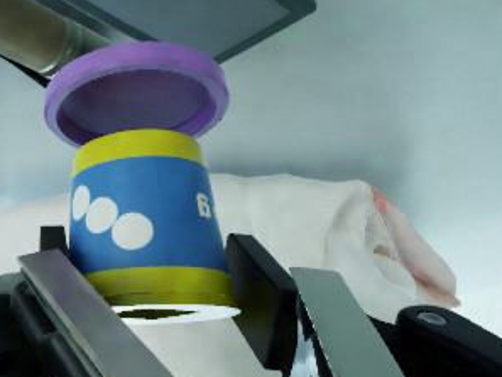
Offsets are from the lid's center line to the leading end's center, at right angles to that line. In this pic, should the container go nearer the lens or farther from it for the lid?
Nearer

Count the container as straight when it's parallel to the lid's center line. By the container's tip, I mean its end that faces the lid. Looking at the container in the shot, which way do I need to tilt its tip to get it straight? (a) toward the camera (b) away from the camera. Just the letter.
b

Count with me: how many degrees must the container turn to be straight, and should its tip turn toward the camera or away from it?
5.2 degrees, away from the camera.
